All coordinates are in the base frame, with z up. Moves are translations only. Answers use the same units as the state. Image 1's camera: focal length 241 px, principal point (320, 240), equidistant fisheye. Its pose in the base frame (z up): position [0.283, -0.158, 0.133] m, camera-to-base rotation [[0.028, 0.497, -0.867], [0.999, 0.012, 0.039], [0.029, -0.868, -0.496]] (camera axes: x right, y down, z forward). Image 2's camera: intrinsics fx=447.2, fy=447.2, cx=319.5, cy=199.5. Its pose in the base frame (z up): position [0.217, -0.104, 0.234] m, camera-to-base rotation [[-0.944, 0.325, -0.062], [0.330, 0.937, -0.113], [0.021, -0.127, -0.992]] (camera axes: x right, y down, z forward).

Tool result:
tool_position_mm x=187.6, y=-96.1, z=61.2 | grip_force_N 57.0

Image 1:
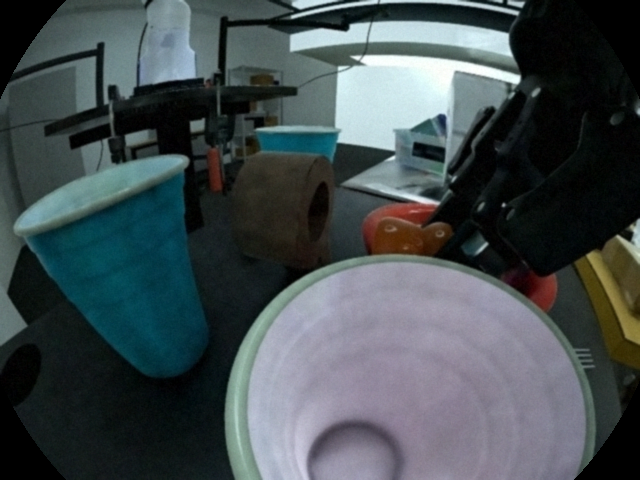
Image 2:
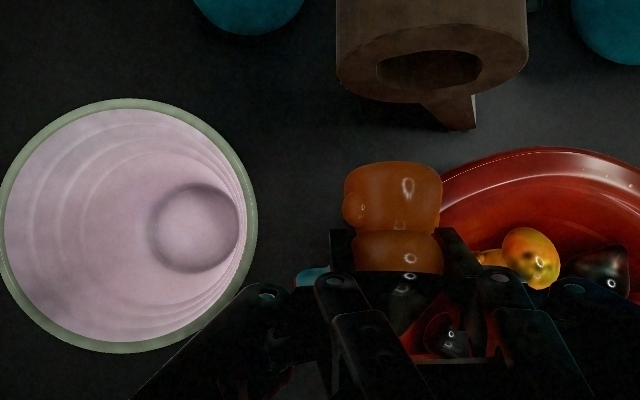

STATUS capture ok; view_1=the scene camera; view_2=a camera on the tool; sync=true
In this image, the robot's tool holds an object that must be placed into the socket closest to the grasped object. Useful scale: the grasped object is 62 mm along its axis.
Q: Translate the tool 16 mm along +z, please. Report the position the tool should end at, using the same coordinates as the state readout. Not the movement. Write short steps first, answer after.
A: Now at x=187.6, y=-96.1, z=61.2
Move by x=0.0, y=0.0, z=16.0
x: 187.6 + 0.0 = 187.6
y: -96.1 + 0.0 = -96.1
z: 61.2 + 16.0 = 77.2
Final answer: x=187.6, y=-96.1, z=77.2
